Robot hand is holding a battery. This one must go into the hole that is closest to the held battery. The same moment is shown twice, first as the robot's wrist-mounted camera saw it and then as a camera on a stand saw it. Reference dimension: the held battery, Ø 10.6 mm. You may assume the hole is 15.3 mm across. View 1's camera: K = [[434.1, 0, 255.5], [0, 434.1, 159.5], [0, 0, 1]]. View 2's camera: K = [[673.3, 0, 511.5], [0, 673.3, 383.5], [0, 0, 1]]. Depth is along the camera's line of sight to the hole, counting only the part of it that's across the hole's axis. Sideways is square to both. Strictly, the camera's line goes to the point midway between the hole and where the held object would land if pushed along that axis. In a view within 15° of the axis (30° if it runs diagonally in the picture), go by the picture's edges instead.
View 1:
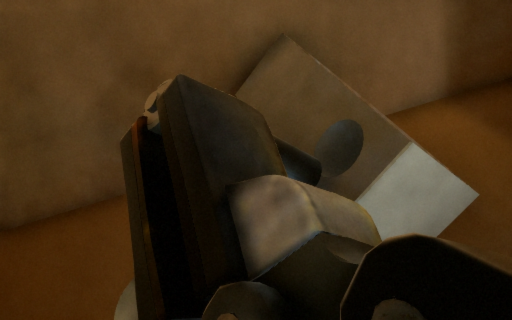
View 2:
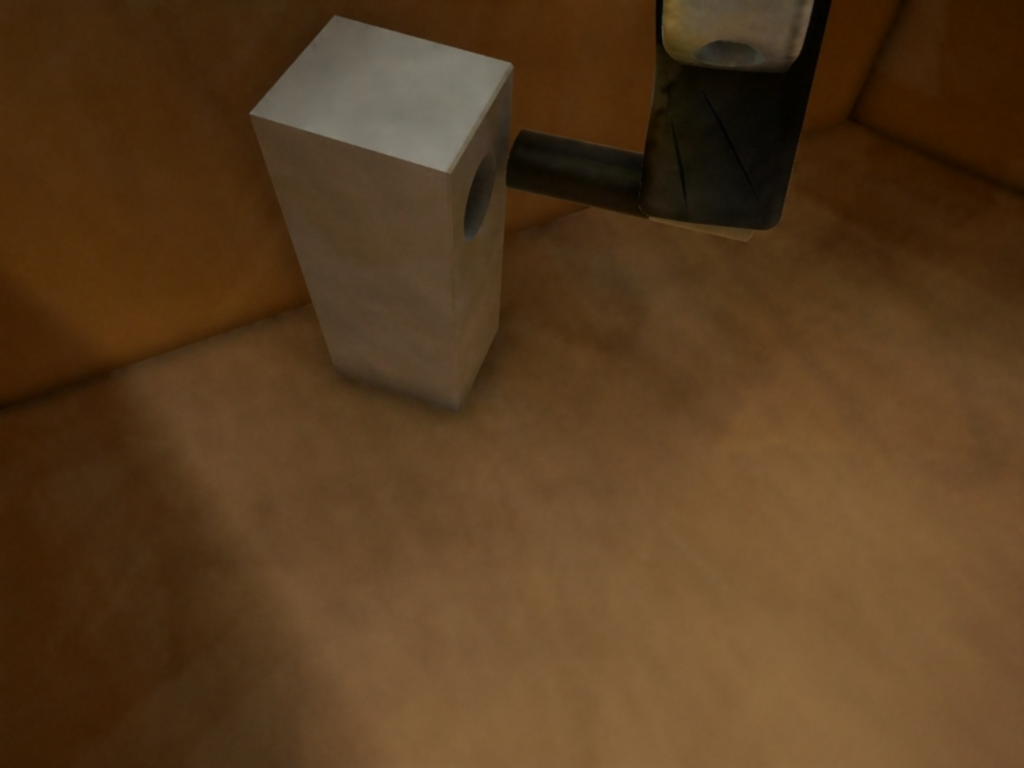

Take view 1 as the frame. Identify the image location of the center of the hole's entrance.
(337, 147)

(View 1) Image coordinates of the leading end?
(306, 177)

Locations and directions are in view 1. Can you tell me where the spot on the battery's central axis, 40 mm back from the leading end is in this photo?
(169, 108)

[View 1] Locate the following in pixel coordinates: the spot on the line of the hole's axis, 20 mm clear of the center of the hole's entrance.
(279, 110)

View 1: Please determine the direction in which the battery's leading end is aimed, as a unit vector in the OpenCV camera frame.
[0.71, 0.34, 0.62]

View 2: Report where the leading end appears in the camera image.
(513, 158)

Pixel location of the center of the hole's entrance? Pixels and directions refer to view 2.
(480, 196)

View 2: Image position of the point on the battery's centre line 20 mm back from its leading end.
(624, 182)

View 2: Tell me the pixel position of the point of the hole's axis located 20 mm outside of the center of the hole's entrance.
(592, 230)

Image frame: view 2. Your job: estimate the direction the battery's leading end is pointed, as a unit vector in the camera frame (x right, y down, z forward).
[-0.94, -0.27, 0.19]

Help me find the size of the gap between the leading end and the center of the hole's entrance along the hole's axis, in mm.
2.4 mm

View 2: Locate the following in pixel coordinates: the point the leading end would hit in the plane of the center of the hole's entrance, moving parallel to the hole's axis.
(500, 154)

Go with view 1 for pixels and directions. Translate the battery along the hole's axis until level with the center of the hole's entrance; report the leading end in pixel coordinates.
(312, 180)

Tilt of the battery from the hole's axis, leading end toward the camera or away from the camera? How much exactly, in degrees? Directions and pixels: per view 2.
away, 3 degrees

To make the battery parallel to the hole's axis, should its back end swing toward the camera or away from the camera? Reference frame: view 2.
away

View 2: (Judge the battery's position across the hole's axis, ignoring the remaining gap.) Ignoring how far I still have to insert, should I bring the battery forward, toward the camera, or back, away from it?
I should bring it forward.

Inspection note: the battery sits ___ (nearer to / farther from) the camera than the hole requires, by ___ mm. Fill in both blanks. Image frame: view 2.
Farther from, 6.5 mm

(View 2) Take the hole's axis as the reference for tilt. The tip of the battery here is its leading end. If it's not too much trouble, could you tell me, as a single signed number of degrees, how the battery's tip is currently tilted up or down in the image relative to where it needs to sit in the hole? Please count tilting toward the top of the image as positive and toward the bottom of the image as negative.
-3°

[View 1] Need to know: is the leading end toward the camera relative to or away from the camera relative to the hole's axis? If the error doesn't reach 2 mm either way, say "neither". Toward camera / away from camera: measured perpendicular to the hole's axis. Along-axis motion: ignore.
neither
